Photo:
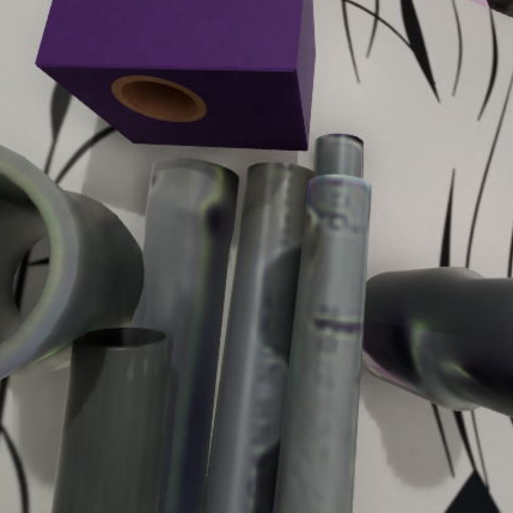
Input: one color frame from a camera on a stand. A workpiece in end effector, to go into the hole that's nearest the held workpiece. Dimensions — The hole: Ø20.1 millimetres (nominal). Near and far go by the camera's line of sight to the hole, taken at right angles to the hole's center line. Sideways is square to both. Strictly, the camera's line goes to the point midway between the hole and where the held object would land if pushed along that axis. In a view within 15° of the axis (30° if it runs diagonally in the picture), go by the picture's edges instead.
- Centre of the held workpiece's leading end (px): (125, 336)
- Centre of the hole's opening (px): (160, 101)
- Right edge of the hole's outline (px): (197, 110)
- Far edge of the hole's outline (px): (158, 116)
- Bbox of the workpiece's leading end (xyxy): [73, 327, 173, 348]
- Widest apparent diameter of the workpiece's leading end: 101 px
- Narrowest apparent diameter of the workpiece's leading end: 21 px
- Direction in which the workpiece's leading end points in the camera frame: [0.06, -0.99, 0.12]
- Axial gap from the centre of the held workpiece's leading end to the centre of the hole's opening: 59.8 mm
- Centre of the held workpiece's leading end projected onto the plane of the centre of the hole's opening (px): (171, 81)
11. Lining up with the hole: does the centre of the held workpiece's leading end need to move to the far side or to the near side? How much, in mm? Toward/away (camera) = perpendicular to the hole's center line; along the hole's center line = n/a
Far side, 12.2 mm
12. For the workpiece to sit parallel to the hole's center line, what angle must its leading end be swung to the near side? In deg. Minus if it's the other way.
-5
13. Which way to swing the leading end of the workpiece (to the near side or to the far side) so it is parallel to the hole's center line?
Far side
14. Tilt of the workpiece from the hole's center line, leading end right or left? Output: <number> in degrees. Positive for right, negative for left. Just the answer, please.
-4
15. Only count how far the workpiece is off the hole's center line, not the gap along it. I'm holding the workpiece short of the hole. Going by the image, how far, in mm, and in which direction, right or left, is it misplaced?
1.7 mm, right
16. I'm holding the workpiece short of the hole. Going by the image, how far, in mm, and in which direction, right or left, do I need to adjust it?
1.7 mm, left
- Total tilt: 7°
